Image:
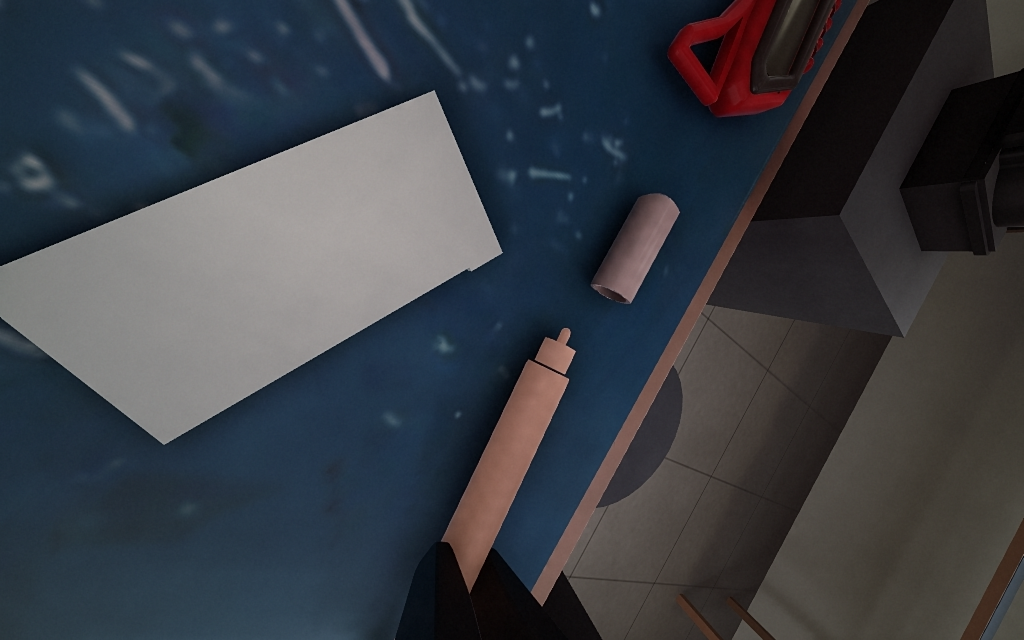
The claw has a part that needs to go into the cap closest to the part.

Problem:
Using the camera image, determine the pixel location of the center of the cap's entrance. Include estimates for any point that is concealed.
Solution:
(610, 294)

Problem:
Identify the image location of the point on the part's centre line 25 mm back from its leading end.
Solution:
(527, 413)

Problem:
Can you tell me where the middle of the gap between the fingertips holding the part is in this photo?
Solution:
(461, 552)

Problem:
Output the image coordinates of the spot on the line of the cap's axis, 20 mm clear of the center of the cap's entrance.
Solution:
(575, 356)

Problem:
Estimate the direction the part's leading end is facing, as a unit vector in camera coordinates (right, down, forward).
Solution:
[0.44, -0.89, 0.09]

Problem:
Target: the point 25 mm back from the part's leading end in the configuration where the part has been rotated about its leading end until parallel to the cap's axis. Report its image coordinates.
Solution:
(523, 409)

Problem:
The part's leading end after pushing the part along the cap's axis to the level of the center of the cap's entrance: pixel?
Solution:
(593, 281)

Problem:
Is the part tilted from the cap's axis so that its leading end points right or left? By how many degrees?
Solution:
3° left

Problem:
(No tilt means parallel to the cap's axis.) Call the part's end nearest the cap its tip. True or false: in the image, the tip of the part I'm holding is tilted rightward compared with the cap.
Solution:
False

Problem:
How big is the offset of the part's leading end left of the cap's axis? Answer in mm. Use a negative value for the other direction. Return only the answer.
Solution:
6

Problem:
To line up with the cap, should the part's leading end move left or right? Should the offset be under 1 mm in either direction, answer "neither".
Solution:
right

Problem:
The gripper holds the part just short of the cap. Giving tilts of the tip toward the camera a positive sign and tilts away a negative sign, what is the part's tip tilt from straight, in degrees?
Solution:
-4°

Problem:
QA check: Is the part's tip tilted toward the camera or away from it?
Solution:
The tip is tilted 4° away from the camera.

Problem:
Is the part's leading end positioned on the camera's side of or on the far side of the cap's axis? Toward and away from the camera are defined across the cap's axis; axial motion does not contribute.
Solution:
camera's side

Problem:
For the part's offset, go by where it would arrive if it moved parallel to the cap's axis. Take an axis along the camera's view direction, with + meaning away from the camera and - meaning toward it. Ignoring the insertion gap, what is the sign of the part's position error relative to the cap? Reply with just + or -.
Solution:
-

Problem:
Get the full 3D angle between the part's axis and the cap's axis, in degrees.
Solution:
5
